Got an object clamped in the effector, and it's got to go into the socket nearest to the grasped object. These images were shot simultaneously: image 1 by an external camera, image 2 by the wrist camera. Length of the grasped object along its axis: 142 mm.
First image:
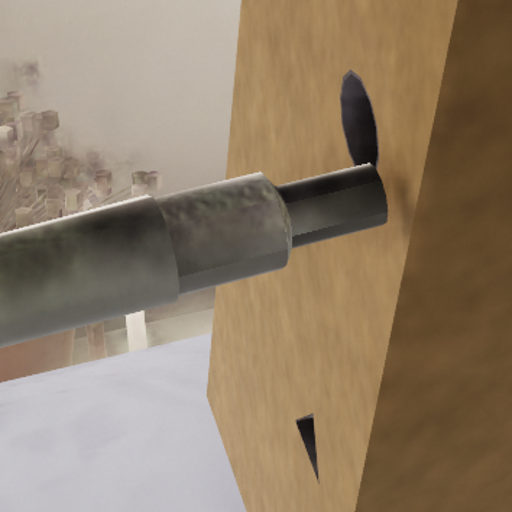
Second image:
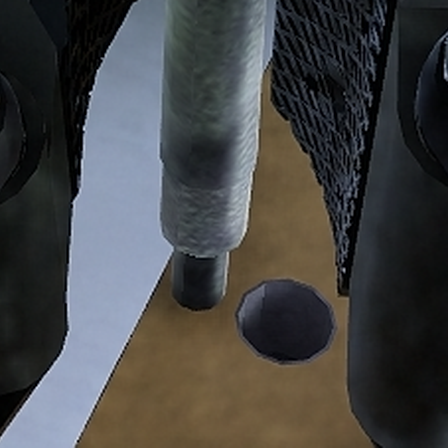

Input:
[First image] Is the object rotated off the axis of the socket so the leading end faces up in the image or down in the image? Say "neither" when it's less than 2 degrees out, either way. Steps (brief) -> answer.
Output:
Leading end at (376, 194)
20 mm back along its center line: (169, 246)
If it were straight, that would be at (167, 234)
The difference has a component of 11.5 px down in the image
At about 11.16 px/mm, that's 11.5 / 11.16 = 1.0 mm
Its back end leans asin(1.0 / 20) = 3° that way, so its leading end points up in the image
So: up
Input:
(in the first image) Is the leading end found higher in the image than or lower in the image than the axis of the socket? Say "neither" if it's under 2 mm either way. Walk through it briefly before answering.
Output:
Leading end at (376, 194), socket at (359, 126)
Gap along the axis ≈ 1.9 mm
Pushed straight in, it lands at (395, 190)
Its miss has a component of 69.8 px down in the image
Scale that way ≈ 10.45 px/mm
Offset = 69.8 / 10.45 = 6.7 mm
So: lower
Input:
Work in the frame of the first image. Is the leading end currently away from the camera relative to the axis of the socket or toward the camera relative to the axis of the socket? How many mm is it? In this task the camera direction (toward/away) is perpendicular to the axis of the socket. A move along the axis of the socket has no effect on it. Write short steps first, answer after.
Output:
The first image: leading end at (376, 194), socket at (359, 126)
The second image: leading end at (197, 289), socket at (285, 320)
Let g be the gap along the axis, d the offset away from the first image's camera, and s the offset downward in the first image
s ≈ 6.7 mm
In the first image it looks -0.5 mm out along the axis: 0.95 g + 0.3 d - 0.01 s = -0.5
In the second image it looks -10.0 mm across the axis (right is positive): 0.77 d - 0.64 s = -10.0
Solving: g = 1.9 mm, d = -7.4 mm
So: toward, 7.4 mm
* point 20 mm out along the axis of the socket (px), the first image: (158, 162)
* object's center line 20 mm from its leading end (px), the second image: (208, 159)
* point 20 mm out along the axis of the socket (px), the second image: (306, 201)
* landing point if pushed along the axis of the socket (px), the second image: (196, 299)
